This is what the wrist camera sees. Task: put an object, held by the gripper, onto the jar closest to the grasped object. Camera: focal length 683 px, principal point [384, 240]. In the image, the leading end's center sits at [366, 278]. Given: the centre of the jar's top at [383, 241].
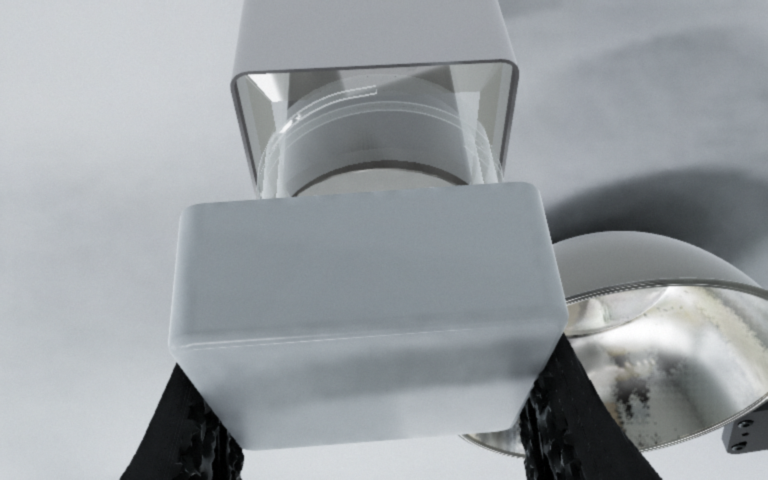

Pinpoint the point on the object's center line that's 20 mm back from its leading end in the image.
[373, 375]
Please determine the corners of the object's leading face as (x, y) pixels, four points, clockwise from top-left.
[173, 204], [544, 178], [496, 329], [243, 348]
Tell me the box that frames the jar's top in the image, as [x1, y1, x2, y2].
[258, 148, 503, 312]
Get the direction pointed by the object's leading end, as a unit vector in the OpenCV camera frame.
[-0.08, -0.85, 0.52]
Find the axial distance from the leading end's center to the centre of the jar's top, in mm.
12 mm
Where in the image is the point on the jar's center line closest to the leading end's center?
[386, 285]
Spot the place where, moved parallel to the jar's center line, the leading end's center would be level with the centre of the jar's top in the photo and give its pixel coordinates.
[364, 234]
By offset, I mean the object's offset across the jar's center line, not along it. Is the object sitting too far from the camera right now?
No
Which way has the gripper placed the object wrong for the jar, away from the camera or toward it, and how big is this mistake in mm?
Toward the camera, 3 mm.
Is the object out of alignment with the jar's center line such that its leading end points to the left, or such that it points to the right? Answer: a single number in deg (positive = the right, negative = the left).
-1
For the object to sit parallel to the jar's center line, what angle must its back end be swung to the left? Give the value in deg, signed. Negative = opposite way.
1
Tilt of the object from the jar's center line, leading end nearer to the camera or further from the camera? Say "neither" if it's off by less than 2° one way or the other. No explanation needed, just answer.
Nearer
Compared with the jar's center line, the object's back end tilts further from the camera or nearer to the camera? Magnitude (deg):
Further, 10°
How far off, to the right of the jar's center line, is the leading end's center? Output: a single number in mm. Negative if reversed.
-4
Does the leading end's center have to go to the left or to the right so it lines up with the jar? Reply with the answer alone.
Right
